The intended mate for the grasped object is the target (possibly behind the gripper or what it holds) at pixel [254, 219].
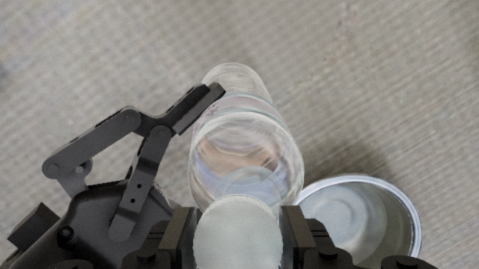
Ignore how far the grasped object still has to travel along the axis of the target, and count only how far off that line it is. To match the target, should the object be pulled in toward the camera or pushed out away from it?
Pushed out
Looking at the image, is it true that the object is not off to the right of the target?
Yes
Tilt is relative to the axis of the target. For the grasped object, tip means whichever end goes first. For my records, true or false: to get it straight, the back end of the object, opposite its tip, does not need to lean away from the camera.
False
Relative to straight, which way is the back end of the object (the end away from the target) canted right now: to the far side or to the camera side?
Camera side
